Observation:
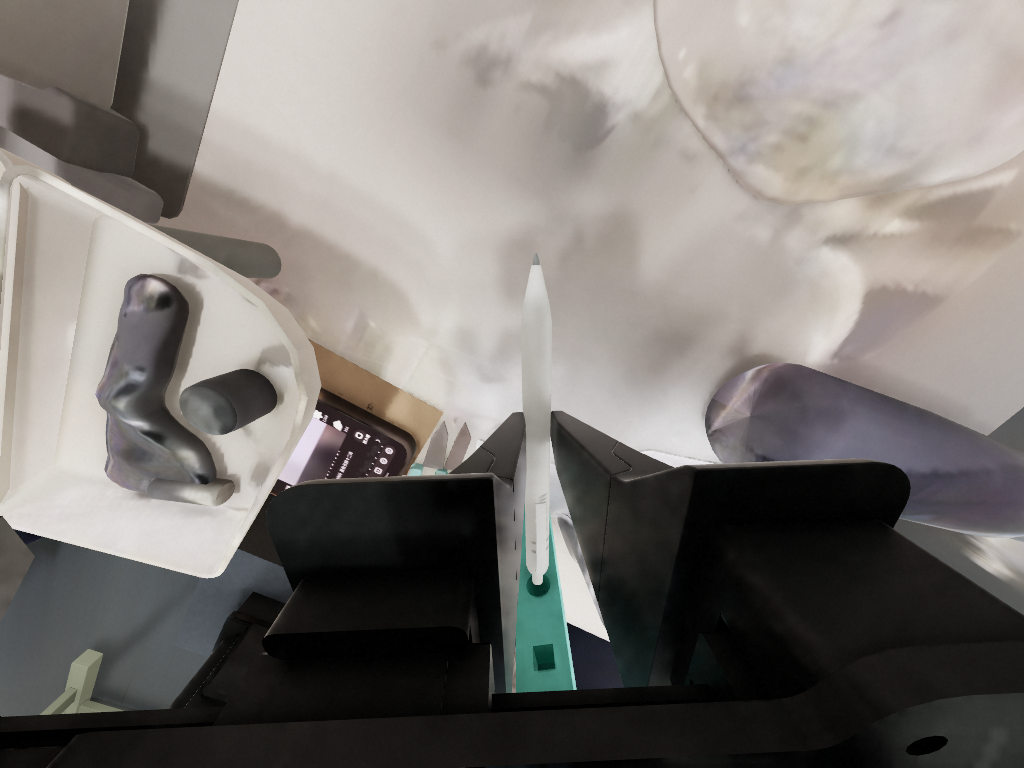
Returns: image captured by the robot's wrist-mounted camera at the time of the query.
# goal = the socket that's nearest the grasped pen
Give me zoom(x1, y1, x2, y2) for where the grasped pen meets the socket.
zoom(460, 490, 580, 610)
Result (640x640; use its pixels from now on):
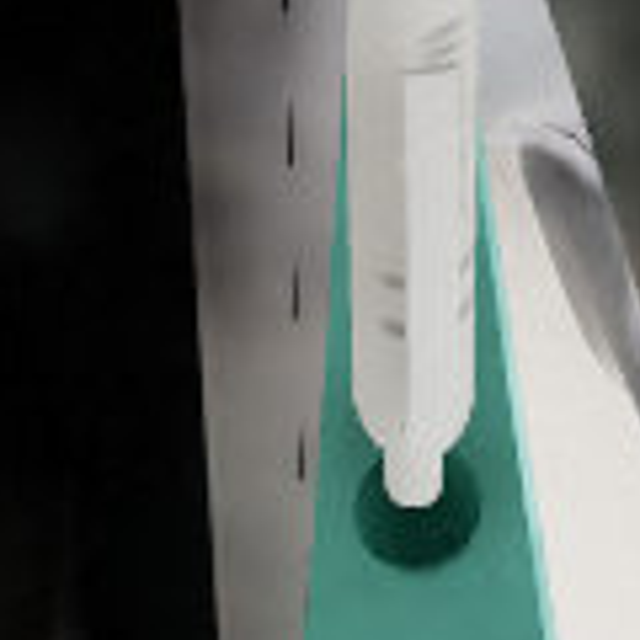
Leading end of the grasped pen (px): (413, 485)
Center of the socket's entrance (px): (417, 504)
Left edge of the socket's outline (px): (353, 523)
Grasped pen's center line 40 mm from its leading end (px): (411, 121)
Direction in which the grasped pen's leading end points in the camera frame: [0.03, 0.94, 0.34]
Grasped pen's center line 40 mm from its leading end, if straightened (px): (324, 121)
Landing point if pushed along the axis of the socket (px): (422, 524)
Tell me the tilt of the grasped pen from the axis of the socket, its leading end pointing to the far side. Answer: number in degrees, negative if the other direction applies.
3
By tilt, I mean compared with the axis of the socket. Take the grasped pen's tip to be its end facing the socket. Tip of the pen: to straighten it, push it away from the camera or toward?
Toward
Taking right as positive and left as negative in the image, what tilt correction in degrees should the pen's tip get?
10°
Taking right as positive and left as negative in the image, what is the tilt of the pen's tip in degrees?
-10°
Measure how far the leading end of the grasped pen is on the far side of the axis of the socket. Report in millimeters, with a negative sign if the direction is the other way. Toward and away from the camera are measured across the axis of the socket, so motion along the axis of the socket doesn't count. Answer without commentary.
-1.9
